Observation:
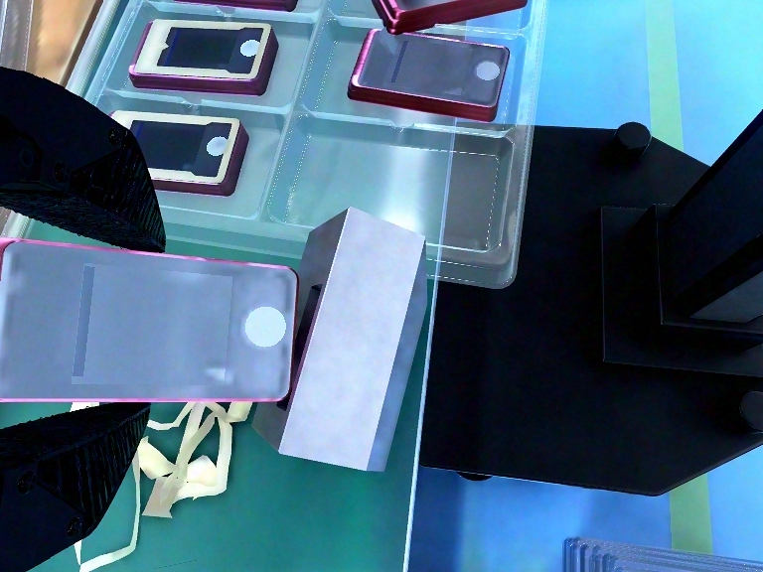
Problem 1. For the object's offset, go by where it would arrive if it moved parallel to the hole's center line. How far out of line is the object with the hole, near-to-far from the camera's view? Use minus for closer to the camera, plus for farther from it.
-5.8 mm

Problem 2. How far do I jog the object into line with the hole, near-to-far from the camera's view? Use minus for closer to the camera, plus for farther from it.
+5.8 mm

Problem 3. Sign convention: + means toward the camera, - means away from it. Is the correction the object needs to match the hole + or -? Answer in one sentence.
The correction is -.

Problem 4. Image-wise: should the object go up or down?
Down

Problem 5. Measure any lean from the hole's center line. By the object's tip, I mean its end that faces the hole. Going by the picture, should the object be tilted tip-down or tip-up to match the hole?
tip-down

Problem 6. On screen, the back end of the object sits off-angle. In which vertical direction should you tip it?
Up
